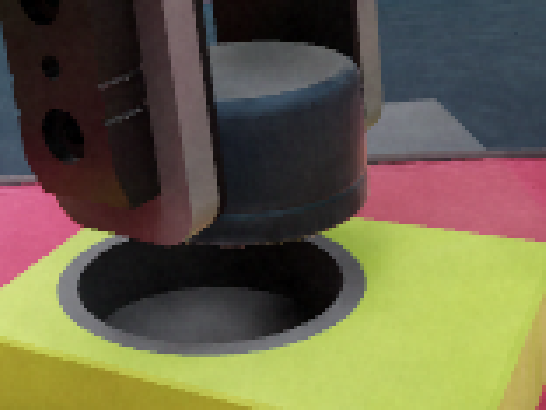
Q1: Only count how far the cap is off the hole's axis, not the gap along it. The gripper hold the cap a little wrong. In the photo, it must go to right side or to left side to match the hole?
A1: Left side

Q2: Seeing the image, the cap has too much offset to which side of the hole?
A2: The right

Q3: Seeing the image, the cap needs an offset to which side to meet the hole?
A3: The left
